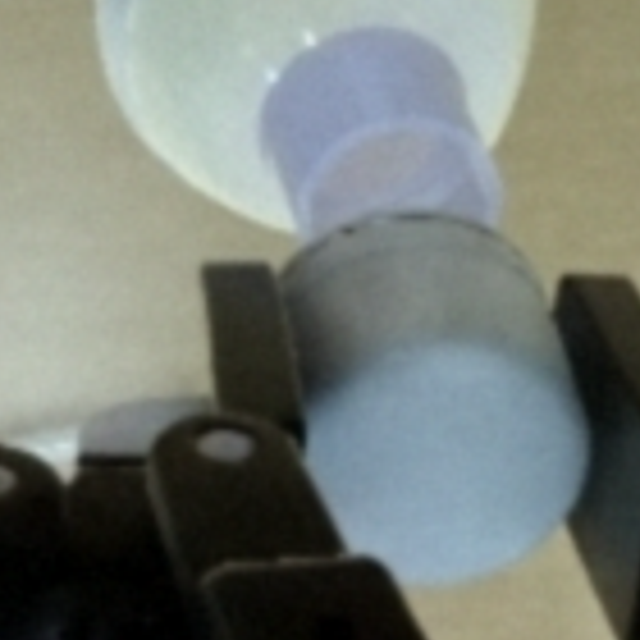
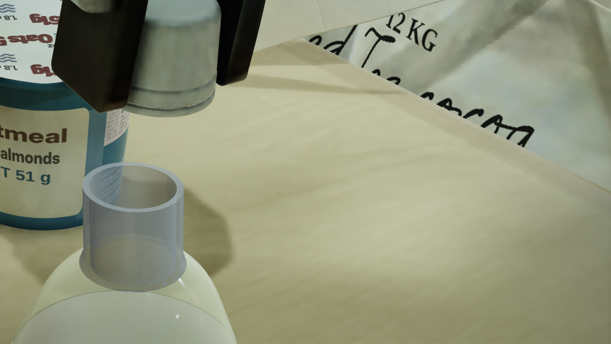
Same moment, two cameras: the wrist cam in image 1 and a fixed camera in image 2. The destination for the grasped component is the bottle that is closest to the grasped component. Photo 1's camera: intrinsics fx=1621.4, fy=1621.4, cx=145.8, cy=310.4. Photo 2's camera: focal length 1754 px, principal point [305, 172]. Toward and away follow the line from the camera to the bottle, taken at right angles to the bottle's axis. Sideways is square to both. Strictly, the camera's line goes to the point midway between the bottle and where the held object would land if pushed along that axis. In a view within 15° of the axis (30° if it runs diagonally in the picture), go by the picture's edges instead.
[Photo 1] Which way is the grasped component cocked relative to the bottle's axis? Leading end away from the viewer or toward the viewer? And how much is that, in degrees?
away, 4°
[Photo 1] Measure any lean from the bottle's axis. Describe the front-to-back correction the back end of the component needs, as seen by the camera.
Leaning away from the camera
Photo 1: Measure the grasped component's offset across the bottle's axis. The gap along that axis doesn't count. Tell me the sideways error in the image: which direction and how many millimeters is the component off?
Left, 5.2 mm
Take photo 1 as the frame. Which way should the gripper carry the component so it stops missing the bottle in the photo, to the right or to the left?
It should carry it to the right.
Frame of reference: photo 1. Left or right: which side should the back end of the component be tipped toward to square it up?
Right
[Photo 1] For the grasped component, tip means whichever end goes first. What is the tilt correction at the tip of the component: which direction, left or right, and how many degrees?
Left, 3°
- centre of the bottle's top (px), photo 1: [400, 210]
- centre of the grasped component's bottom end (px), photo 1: [398, 335]
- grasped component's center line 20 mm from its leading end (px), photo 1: [426, 443]
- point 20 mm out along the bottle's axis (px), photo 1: [437, 300]
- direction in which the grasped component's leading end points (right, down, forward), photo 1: [0.00, -0.50, 0.87]
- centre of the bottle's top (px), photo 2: [133, 186]
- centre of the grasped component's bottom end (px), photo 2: [151, 87]
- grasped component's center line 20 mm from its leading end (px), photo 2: [161, 12]
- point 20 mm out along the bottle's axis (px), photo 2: [136, 114]
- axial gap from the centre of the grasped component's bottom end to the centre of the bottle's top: 25.2 mm
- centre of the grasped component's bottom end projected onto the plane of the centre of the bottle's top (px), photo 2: [146, 178]
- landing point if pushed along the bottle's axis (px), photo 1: [356, 219]
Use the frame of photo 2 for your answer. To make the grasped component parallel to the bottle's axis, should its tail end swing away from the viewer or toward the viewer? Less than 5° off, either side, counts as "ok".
ok
